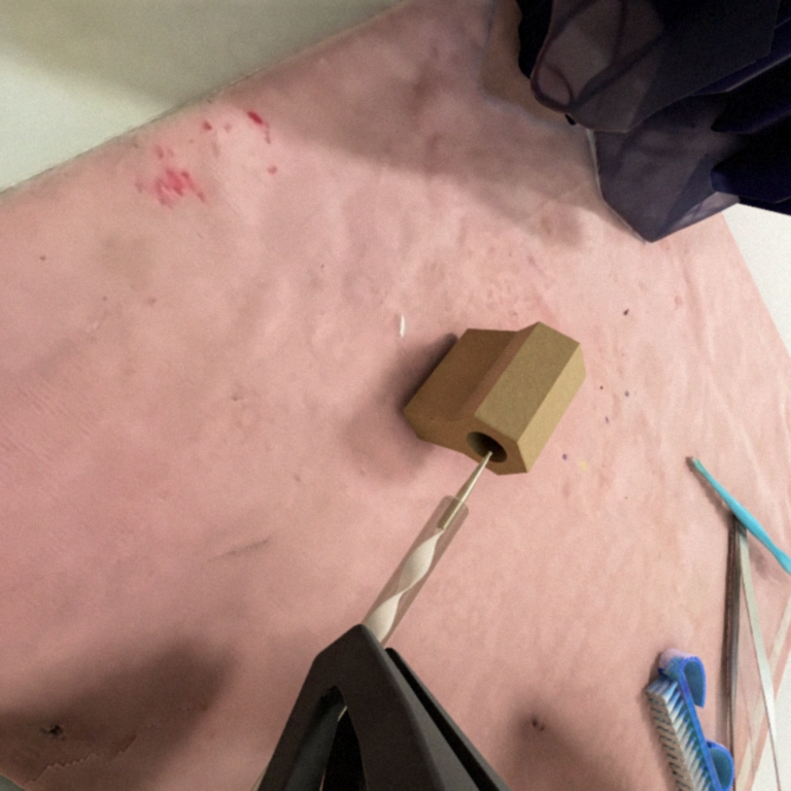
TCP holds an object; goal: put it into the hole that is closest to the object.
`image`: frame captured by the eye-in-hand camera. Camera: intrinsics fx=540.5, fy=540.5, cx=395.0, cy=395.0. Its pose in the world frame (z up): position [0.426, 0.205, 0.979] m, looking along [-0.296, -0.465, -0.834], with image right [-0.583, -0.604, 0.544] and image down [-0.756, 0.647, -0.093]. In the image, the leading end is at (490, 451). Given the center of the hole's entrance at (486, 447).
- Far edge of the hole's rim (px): (480, 456)
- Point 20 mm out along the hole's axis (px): (449, 502)
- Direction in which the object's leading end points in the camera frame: [0.57, -0.74, 0.36]
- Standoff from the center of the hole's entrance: 4.9 mm
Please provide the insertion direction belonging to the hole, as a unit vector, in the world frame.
[0.06, -1.00, 0.00]
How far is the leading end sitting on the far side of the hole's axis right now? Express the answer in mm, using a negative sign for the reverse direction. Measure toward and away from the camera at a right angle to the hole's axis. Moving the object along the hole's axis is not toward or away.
-8.8
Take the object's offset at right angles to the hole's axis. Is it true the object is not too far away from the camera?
Yes
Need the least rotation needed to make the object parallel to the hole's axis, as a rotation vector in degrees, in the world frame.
[5, 0, -3]
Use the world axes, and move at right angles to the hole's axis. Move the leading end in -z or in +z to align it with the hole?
-z
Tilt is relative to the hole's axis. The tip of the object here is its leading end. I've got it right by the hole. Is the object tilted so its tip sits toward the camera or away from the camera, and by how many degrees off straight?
Tip toward the camera, 6°
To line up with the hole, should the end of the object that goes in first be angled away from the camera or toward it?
away
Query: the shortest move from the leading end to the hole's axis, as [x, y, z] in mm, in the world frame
[-3.6, -0.2, -8.3]
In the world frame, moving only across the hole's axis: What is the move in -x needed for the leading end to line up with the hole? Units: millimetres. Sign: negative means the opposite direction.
3.6
